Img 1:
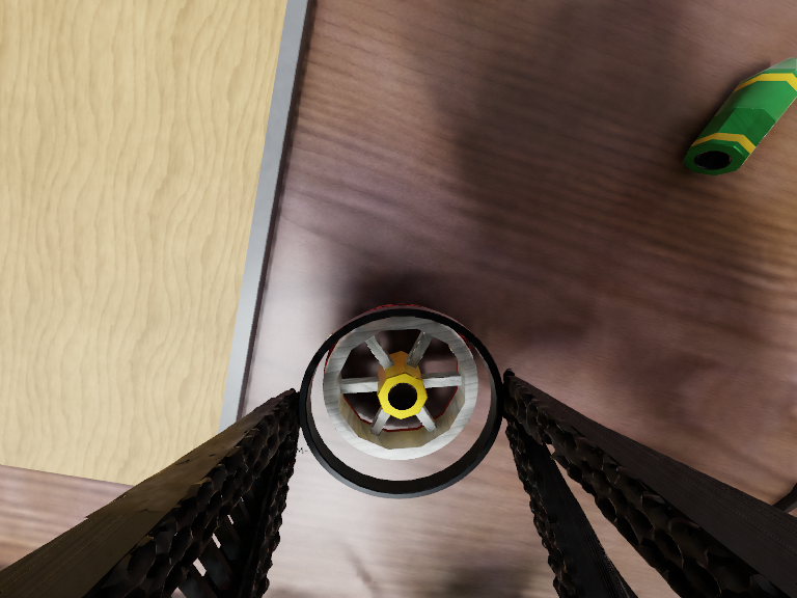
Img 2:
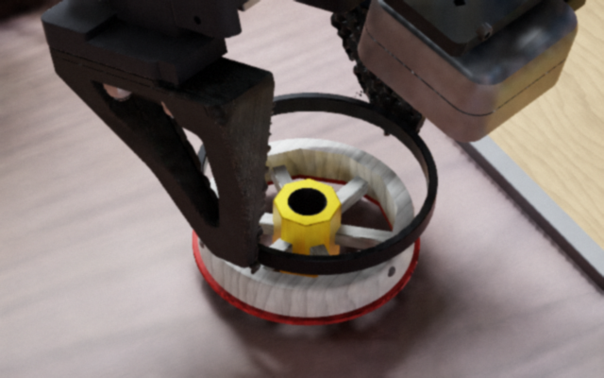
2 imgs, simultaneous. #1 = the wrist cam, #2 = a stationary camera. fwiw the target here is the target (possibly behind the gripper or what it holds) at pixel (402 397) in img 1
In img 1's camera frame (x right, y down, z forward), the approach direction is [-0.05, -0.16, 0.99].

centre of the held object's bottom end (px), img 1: (402, 400)
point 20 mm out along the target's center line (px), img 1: (407, 430)
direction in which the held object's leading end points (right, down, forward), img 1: [-0.04, -0.16, 0.99]
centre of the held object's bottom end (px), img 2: (315, 187)
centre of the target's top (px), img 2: (306, 201)
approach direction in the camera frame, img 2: [-0.02, 0.71, 0.70]
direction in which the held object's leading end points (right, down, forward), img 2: [-0.04, 0.72, 0.70]
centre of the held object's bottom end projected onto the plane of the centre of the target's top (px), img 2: (314, 204)
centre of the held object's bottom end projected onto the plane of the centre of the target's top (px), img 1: (400, 391)
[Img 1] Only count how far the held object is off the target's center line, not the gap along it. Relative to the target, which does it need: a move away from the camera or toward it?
away
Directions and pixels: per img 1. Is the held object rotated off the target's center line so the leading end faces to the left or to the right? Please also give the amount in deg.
1° right
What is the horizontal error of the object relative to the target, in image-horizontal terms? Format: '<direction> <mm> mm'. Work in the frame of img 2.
right 2.5 mm
